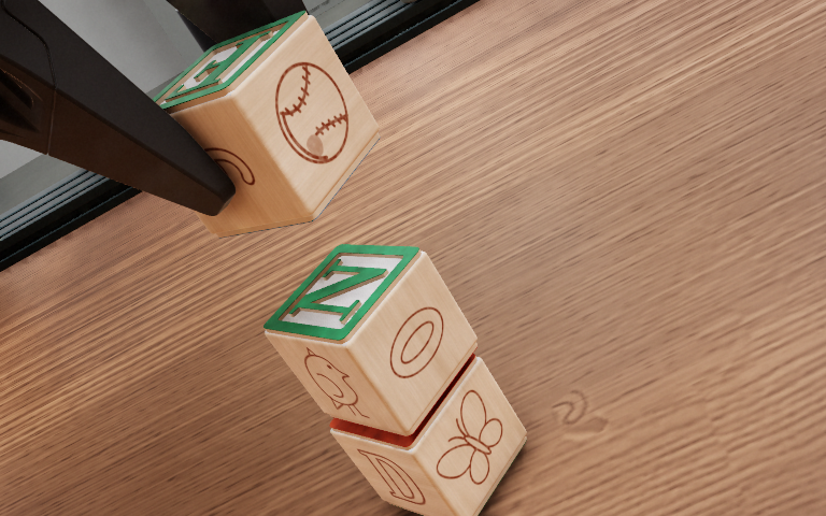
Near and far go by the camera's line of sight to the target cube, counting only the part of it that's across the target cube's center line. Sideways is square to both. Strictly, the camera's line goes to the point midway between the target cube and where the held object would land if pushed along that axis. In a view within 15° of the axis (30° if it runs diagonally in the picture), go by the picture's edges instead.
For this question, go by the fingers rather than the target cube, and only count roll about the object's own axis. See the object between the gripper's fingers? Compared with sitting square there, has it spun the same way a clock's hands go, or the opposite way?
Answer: It has spun the opposite way to a clock's hands, by 12°.
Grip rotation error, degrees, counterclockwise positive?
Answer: +12°
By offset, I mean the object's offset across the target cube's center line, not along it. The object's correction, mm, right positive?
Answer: -4.9 mm
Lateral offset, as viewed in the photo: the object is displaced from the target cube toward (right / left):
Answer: Right
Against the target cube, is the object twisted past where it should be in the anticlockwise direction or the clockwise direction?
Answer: anticlockwise
